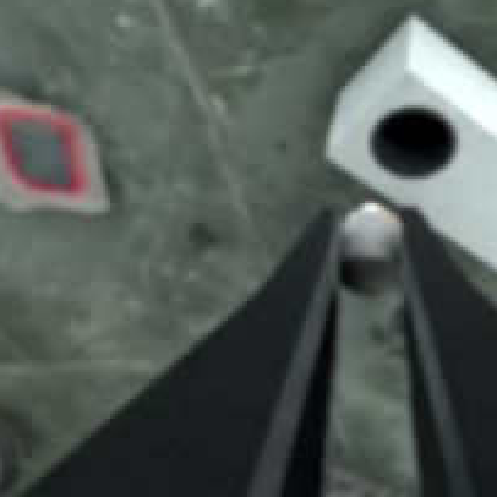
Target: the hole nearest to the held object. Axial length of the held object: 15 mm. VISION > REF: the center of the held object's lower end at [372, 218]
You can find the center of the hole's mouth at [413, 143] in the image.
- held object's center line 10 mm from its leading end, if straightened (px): [367, 255]
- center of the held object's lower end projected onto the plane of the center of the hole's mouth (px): [379, 169]

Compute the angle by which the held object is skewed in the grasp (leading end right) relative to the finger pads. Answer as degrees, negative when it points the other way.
5
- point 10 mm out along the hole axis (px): [411, 172]

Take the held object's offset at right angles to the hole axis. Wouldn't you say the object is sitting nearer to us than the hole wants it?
No

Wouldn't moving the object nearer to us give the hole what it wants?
Yes
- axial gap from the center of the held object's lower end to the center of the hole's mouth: 16.4 mm
